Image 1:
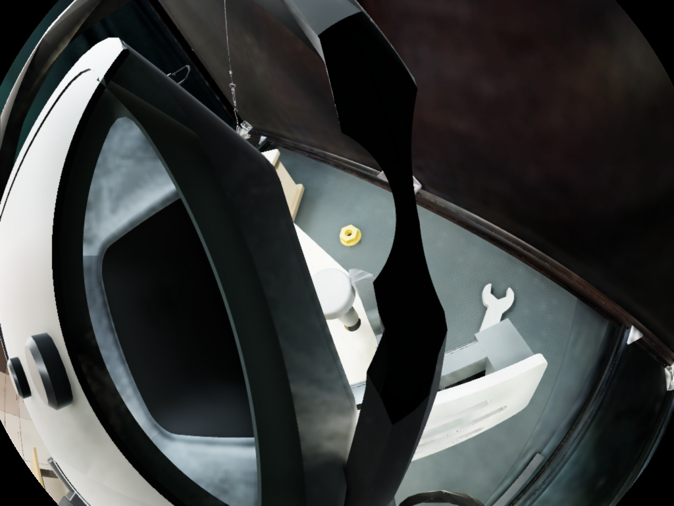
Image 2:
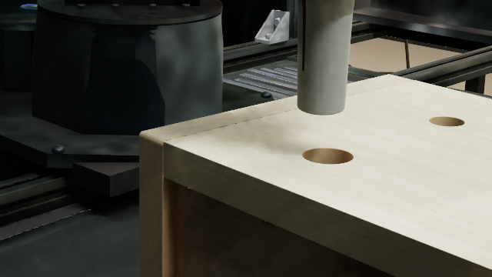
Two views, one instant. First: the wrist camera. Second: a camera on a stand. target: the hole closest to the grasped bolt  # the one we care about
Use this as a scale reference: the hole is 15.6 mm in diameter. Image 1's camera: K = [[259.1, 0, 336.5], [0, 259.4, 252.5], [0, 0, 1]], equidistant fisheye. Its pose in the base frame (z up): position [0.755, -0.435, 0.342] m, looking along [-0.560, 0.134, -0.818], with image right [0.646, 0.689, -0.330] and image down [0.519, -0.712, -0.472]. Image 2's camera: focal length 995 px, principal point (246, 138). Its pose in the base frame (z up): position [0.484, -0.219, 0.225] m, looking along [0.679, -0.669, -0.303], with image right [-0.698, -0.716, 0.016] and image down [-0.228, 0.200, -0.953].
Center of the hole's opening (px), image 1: (352, 322)
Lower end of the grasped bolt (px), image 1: (350, 318)
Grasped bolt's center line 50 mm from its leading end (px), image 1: (328, 293)
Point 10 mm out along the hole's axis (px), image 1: (349, 320)
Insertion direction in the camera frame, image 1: [0.33, 0.47, 0.82]
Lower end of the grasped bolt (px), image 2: (320, 107)
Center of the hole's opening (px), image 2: (327, 155)
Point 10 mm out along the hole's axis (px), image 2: (329, 124)
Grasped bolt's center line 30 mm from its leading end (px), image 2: (325, 9)
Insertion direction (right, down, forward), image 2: [-0.02, 0.95, 0.30]
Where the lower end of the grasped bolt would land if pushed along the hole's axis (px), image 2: (318, 155)
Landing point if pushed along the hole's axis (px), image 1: (355, 322)
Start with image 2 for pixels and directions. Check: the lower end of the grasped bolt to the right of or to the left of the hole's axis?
Left
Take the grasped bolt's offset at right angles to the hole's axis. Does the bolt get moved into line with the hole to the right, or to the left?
right
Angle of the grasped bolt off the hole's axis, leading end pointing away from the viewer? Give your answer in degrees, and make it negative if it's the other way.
5
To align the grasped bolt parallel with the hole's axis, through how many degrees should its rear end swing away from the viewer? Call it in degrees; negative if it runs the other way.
5
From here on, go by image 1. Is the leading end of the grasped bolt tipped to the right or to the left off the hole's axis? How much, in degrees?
0 degrees
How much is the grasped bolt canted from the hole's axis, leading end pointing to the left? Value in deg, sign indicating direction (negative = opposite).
0
